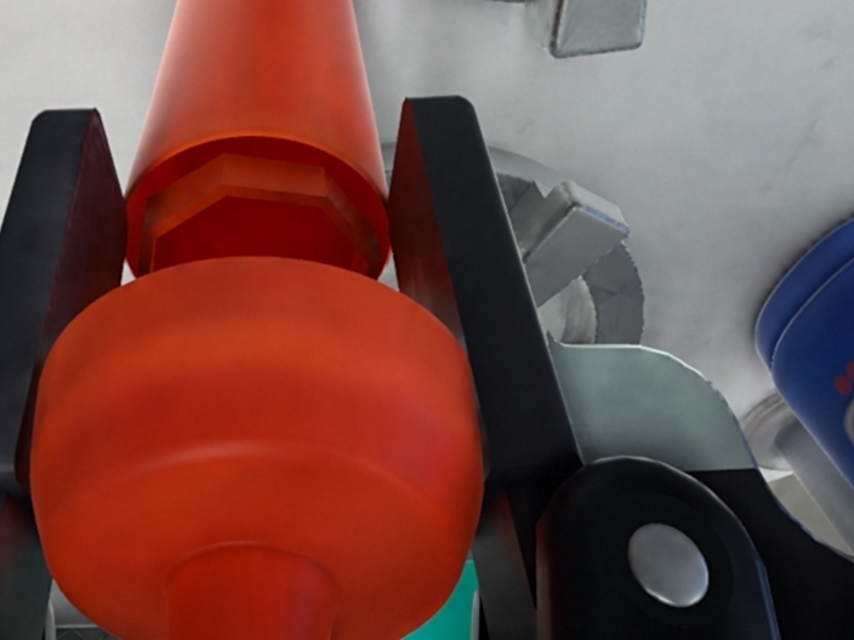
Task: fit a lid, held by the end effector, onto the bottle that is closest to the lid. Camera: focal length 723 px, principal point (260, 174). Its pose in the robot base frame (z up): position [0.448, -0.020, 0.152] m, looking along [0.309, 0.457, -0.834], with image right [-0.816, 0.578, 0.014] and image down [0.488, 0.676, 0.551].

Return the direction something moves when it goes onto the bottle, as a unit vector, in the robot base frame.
[0.00, 0.00, -1.00]
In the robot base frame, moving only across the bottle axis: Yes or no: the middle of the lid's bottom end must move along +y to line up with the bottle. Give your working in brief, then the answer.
Move right ≈ -0.1 mm, along [-0.82, 0.57, 0.00]
Move to the far side ≈ 8.0 mm, along [0.57, 0.82, 0.00]
y: -0.1 × 0.57 + 8.0 × 0.82 = 6.5 mm
Final answer: yes
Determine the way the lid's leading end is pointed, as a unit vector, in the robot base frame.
[-0.01, 0.03, -1.00]
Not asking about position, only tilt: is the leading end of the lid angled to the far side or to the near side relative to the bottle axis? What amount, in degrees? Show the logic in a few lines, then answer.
Leading end at (258, 419)
10 mm back along its center line: (256, 536)
If it were straight, that would be at (260, 538)
The difference has a component of 1.7 px to the near side
At about 7.93 px/mm, that's 1.7 / 7.93 = 0.2 mm
Its tail end leans asin(0.2 / 10) = 1° that way, so its leading end points to the far side
Final answer: 1° to the far side
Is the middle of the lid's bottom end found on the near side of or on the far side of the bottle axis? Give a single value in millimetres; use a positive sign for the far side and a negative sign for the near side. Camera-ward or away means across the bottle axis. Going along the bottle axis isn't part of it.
-8.0
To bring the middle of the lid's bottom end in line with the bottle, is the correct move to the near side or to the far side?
far side
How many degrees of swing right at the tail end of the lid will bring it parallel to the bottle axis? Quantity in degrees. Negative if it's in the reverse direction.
+1
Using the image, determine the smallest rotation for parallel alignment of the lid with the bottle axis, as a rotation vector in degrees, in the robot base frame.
[-2, 0, 0]
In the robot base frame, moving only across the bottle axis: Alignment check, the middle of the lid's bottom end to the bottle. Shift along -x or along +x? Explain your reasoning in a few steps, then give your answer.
Move right ≈ -0.1 mm, along [-0.82, 0.57, 0.00]
Move to the far side ≈ 8.0 mm, along [0.57, 0.82, 0.00]
x: -0.1 × -0.82 + 8.0 × 0.57 = 4.6 mm
Final answer: +x
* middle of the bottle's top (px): (256, 285)
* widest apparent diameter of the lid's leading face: 438 px
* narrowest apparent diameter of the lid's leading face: 292 px
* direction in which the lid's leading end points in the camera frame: [0.01, -0.53, 0.85]
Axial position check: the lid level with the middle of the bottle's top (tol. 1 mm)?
no
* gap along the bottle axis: 24.9 mm
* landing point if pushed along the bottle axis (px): (255, 231)
